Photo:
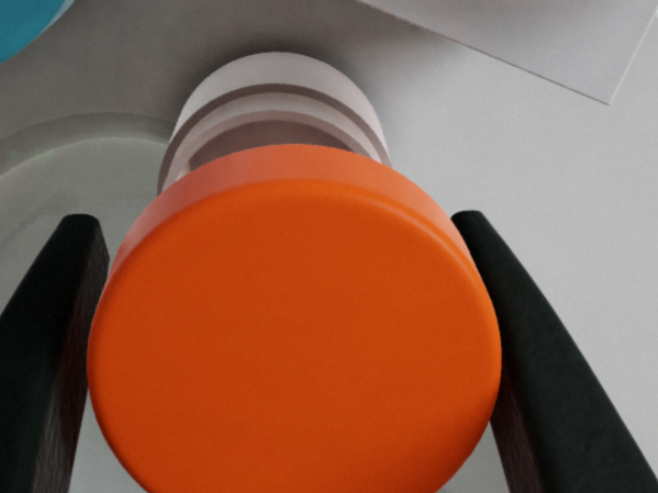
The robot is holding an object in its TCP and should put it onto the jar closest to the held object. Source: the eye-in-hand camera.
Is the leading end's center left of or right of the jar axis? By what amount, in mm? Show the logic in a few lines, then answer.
Leading end at (297, 324), jar at (277, 225)
Gap along the axis ≈ 72.1 mm
Pushed straight on, it lands at (296, 172)
Its miss has a component of 17.5 px right
Scale that way ≈ 4.72 px/mm
Offset = 17.5 / 4.72 = 3.7 mm
So: right, 3.7 mm
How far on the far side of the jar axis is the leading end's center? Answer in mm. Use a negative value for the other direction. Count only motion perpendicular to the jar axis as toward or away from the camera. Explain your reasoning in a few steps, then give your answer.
Leading end at (297, 324), jar at (277, 225)
Gap along the axis ≈ 72.1 mm
Pushed straight on, it lands at (296, 172)
Its miss has a component of 53.6 px towards the camera
Scale that way ≈ 4.45 px/mm
Offset = 53.6 / 4.45 = 12.0 mm
So: -12.0
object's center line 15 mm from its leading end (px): (299, 373)
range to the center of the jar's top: 22.2 cm
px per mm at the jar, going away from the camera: 4.3
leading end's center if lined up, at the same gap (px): (270, 394)
